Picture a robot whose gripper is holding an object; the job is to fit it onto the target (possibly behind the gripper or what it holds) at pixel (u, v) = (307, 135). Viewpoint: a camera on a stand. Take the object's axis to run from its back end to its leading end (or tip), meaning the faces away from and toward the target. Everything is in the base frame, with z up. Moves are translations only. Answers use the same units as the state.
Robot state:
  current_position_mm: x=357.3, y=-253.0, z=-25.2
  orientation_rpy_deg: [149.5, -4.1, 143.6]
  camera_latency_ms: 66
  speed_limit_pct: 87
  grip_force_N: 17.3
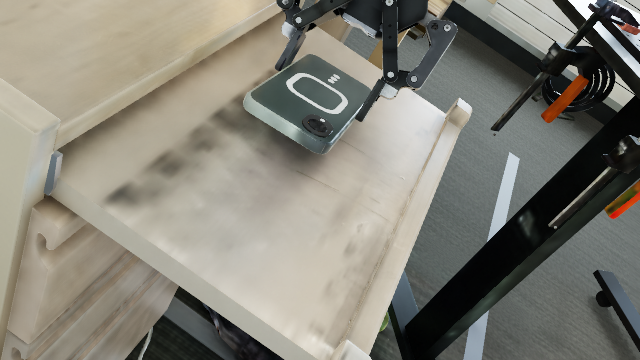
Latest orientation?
[149.5, -4.1, 143.6]
